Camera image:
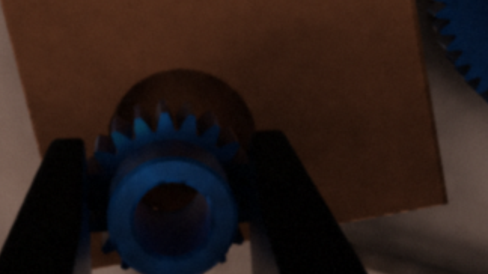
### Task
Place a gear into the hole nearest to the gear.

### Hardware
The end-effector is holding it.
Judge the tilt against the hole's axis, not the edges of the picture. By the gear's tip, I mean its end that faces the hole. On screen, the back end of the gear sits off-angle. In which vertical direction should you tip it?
Down
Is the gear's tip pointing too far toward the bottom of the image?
Yes
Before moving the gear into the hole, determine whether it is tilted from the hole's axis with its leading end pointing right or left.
left
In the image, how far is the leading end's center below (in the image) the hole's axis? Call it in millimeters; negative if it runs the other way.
-2.7
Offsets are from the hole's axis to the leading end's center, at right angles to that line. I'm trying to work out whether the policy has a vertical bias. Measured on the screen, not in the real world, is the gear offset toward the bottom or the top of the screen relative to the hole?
Top
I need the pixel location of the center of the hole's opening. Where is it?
(182, 142)
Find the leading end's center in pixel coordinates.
(167, 178)
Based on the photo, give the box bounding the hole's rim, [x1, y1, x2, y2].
[107, 68, 257, 213]
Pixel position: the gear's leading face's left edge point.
(85, 179)
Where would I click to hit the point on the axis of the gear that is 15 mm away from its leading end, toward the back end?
(170, 208)
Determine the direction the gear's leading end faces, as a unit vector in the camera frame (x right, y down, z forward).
[-0.02, -0.23, 0.97]
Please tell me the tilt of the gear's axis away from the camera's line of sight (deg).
13.8
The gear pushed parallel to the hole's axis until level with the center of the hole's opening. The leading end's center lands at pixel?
(180, 126)
